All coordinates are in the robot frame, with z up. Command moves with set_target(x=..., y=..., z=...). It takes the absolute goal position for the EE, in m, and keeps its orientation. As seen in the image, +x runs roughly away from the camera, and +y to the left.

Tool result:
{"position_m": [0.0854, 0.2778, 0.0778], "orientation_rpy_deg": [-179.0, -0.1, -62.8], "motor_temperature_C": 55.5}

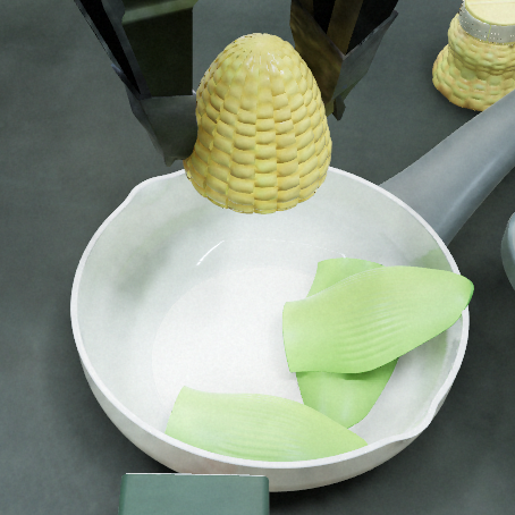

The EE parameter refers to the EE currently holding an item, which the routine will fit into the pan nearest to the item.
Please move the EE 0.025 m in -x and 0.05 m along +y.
set_target(x=0.0604, y=0.3278, z=0.0778)
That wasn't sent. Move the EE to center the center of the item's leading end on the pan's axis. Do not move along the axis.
set_target(x=0.0749, y=0.2730, z=0.0778)
